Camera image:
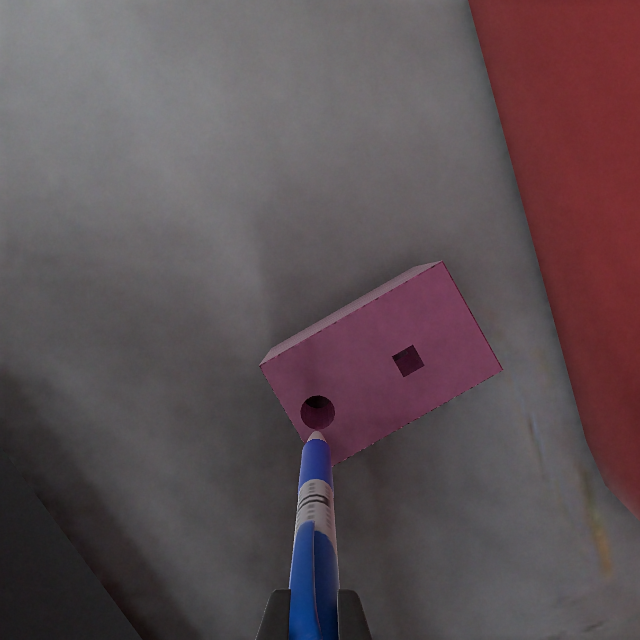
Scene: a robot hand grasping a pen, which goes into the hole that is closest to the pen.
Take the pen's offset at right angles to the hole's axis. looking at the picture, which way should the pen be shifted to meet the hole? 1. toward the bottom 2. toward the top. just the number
2
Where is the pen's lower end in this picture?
(316, 436)
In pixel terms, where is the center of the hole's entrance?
(317, 412)
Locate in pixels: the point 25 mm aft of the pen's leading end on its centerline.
(316, 455)
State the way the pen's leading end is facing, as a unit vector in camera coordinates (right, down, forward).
[0.00, -0.06, 1.00]
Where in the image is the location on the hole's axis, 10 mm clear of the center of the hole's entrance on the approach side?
(317, 418)
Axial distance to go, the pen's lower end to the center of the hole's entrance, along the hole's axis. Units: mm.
Unclear when looking along the axis: probably 0 to 19 mm. A side view would settle it.
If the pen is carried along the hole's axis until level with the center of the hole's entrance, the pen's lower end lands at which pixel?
(316, 434)
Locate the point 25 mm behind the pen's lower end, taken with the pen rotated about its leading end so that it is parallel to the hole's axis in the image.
(316, 456)
